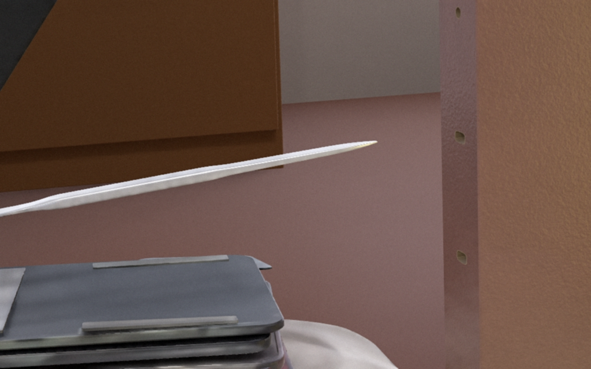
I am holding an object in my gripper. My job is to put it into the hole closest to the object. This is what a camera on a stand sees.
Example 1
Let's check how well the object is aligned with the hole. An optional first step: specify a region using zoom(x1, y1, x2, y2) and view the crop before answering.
zoom(270, 10, 520, 260)
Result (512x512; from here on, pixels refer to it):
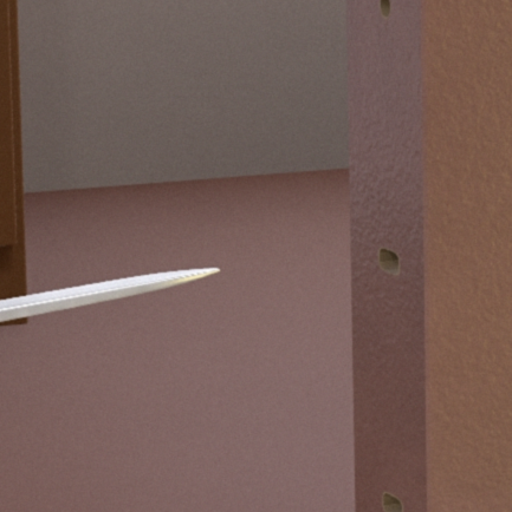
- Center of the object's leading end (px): (219, 269)
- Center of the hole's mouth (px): (389, 261)
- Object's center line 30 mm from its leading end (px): (25, 306)
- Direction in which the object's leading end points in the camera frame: [0.94, -0.18, 0.28]
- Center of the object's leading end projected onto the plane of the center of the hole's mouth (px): (381, 251)
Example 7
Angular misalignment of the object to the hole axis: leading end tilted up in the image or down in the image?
Up
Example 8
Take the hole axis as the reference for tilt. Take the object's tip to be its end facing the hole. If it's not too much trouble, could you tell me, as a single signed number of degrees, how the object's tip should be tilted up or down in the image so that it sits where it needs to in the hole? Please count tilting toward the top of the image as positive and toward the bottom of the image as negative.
-4°
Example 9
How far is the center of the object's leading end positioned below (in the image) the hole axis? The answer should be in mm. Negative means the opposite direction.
-2
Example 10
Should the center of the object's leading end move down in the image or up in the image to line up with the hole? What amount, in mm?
Down, 2 mm
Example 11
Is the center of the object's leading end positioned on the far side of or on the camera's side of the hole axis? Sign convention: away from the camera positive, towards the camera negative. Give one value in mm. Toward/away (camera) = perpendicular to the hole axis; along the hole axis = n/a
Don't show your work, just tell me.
2
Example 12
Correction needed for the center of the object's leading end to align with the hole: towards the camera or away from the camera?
Towards
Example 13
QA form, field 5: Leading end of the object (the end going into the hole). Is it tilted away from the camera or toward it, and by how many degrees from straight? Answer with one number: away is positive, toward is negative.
-2°
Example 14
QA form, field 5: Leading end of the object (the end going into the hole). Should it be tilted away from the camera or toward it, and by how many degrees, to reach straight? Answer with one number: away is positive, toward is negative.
2°
